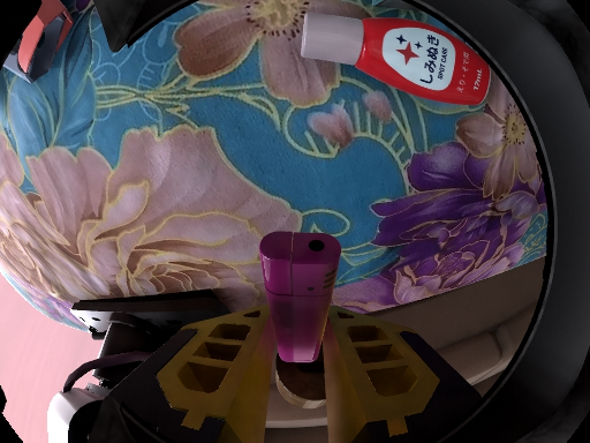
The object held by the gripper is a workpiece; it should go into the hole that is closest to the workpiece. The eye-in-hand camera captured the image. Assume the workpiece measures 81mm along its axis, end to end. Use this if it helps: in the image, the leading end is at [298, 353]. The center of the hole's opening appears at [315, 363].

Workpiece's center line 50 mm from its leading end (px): [299, 307]
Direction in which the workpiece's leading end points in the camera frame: [0.01, 0.76, 0.65]
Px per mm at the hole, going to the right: 1.8
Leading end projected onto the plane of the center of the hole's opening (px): [297, 359]
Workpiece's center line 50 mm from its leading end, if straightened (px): [308, 302]
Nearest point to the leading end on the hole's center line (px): [318, 357]

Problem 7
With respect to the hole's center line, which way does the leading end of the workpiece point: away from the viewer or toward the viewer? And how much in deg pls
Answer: Away, 3.3°

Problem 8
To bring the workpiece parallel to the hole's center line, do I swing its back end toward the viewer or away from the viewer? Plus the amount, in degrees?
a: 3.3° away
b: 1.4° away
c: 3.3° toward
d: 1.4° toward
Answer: a

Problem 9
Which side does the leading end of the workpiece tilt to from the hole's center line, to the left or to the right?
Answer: Right
